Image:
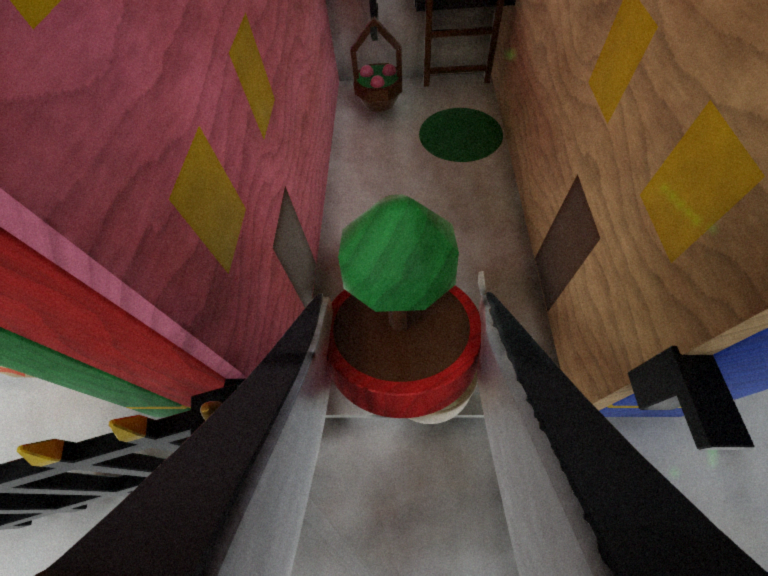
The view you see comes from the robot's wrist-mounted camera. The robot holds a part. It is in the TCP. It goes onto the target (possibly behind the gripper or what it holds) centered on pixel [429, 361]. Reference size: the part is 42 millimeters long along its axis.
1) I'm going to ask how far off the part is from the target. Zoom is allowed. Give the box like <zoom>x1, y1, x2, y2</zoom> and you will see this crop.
<zoom>260, 120, 590, 450</zoom>
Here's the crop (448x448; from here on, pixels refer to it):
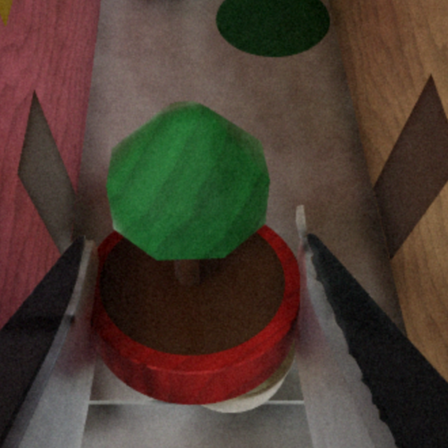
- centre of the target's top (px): (230, 327)
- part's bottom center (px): (192, 309)
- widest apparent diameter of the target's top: 135 px
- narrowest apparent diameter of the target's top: 126 px
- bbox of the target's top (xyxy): [164, 267, 297, 395]
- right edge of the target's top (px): (298, 331)
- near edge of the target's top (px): (229, 396)
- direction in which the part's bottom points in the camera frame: [0.06, 0.72, 0.69]
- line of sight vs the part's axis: 37 degrees
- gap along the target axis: 18.5 mm
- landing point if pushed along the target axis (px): (194, 340)

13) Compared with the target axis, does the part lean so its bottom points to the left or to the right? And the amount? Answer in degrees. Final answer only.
right, 1 degree

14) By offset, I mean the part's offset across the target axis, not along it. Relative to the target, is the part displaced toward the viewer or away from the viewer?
Toward the viewer

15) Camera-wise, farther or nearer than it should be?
Nearer

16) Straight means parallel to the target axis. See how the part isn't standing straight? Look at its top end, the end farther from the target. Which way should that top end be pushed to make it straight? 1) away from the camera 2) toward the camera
2

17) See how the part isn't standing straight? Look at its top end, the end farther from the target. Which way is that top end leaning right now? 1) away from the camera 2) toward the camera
1
